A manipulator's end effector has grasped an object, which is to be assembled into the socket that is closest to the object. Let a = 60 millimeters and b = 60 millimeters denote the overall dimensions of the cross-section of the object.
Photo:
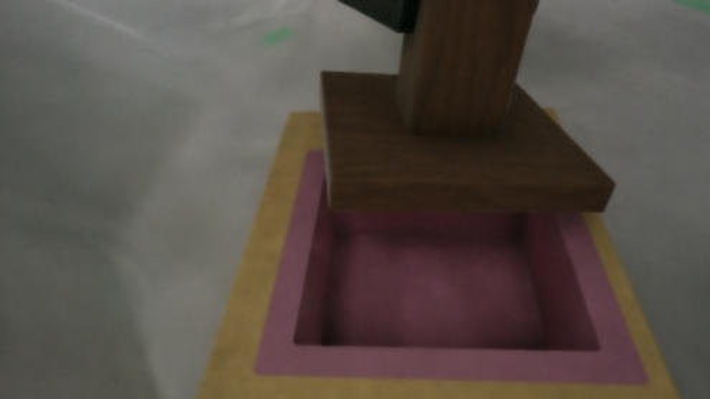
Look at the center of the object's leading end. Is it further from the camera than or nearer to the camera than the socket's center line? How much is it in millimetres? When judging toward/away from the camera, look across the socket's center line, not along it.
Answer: 19.0 mm further
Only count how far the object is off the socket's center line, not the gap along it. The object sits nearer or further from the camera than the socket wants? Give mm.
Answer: Further, 19.0 mm.
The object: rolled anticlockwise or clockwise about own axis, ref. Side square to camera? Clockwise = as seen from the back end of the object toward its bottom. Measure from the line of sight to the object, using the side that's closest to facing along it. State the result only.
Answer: Anticlockwise
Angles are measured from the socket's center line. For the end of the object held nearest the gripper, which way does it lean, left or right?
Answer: right
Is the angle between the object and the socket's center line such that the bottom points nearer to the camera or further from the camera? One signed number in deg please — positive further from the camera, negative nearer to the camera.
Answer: -9
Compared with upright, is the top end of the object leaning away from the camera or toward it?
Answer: away
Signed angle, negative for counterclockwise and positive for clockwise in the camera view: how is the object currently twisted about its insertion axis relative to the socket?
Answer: -9°
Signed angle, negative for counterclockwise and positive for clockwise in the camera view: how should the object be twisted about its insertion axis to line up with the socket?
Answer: 9°
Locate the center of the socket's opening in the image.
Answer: (435, 237)
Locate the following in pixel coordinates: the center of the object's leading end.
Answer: (439, 145)
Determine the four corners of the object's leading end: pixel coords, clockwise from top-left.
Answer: (318, 95), (508, 103), (605, 214), (328, 213)
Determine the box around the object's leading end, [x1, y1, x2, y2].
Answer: [318, 95, 605, 214]
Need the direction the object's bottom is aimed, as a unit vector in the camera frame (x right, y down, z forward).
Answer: [-0.09, 0.82, 0.57]
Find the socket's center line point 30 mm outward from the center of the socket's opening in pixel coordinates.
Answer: (442, 137)
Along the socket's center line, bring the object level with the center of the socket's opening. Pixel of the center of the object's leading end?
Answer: (436, 188)
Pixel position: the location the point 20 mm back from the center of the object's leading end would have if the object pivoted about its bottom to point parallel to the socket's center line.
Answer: (443, 74)
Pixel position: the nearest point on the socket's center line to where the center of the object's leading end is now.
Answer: (438, 194)
